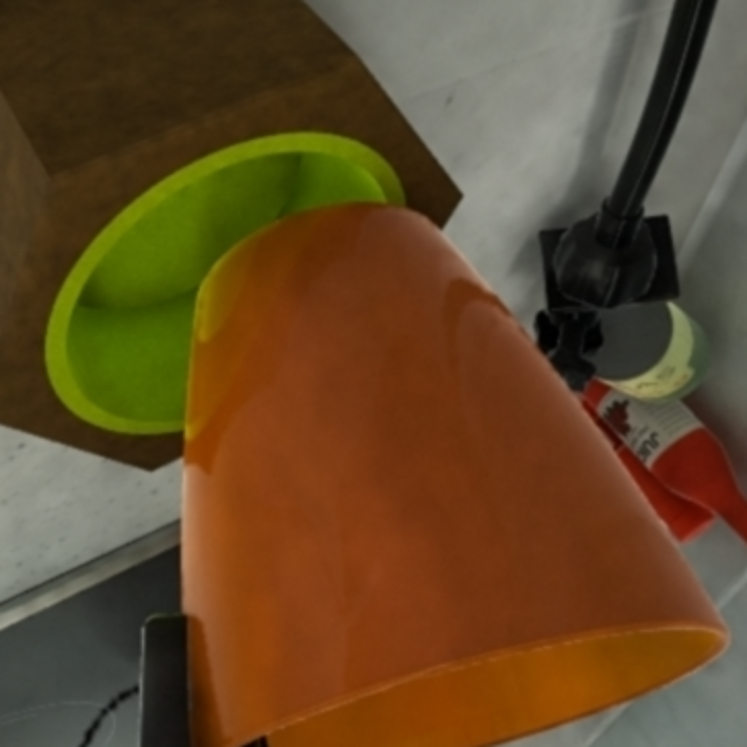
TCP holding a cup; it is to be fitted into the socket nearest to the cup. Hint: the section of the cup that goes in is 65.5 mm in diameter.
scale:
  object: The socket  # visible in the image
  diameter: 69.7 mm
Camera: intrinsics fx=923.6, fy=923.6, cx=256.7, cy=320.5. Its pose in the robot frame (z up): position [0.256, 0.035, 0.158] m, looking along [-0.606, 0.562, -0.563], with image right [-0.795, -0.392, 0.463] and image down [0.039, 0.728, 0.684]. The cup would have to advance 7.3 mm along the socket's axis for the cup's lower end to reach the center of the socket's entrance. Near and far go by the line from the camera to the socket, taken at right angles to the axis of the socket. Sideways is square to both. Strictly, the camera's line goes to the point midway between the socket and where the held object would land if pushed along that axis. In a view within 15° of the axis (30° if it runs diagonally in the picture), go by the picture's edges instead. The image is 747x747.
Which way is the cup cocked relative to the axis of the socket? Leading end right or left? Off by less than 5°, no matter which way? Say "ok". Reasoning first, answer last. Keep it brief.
Leading end at (321, 285)
50 mm back along its center line: (399, 530)
If it were straight, that would be at (478, 492)
The difference has a component of 86.3 px left
At about 6.22 px/mm, that's 86.3 / 6.22 = 13.9 mm
Its back end leans asin(13.9 / 50) = 16° that way, so its leading end points right
Answer: Right
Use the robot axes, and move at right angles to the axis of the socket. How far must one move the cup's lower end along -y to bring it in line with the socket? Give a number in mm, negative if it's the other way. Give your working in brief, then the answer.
Move right ≈ -14.8 mm, along [-0.65, -0.76, 0.00]
Move to the far side ≈ -1.8 mm, along [-0.76, 0.65, 0.00]
y: -14.8 × -0.76 + -1.8 × 0.65 = 10.1 mm
Answer: -10.1
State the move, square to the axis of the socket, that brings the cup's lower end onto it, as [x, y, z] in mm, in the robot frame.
[10.9, 10.1, 0.0]
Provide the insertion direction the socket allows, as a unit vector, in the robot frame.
[0.00, 0.00, -1.00]
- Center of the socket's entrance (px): (238, 300)
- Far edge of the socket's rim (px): (295, 371)
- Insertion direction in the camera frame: [-0.46, -0.68, 0.56]
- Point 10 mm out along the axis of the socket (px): (262, 336)
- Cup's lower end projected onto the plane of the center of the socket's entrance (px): (302, 261)
